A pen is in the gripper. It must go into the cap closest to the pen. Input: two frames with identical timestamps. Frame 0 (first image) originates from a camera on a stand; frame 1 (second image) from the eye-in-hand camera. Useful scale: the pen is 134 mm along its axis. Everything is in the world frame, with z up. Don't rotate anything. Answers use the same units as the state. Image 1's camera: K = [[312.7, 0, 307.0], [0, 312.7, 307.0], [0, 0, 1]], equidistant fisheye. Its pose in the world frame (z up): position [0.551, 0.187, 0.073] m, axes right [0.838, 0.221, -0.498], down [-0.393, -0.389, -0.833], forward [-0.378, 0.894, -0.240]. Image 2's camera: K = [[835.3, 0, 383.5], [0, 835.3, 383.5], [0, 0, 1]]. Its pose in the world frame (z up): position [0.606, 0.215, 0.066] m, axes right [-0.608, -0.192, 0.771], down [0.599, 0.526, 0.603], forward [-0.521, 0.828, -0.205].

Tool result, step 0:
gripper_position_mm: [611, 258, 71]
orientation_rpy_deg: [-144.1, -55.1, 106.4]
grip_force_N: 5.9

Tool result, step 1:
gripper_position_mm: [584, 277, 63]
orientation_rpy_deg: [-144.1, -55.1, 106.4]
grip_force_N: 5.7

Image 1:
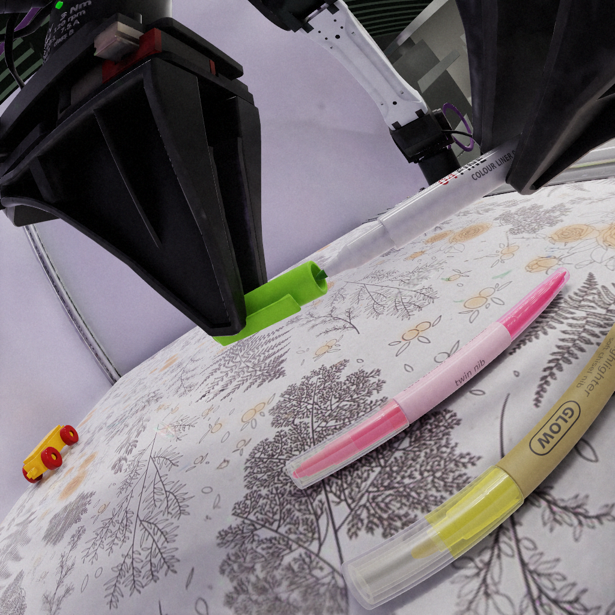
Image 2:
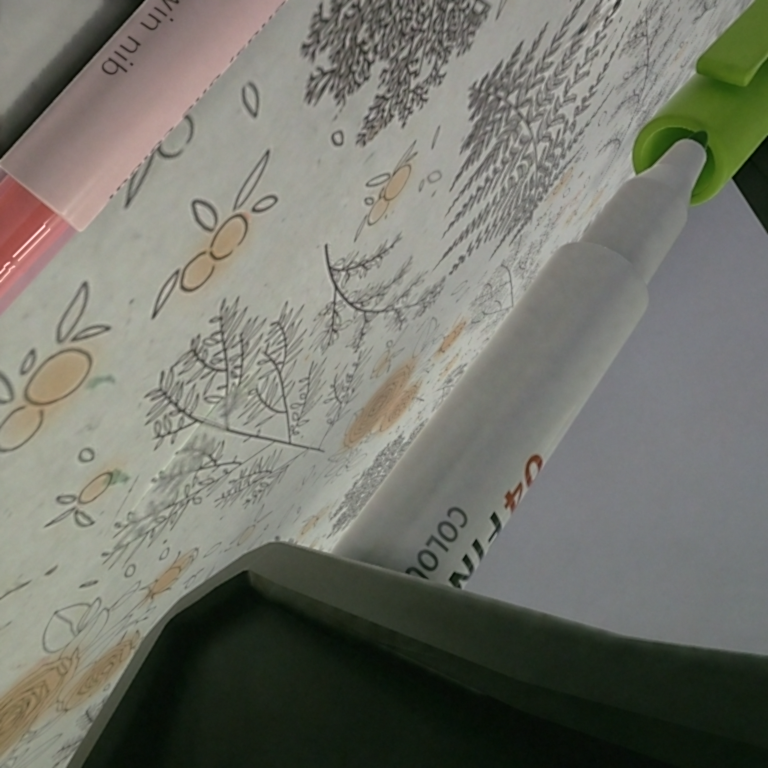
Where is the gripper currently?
[584, 277, 63]

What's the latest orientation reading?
[-144.1, -55.1, 106.4]

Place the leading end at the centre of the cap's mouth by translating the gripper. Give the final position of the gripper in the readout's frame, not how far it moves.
[583, 282, 62]
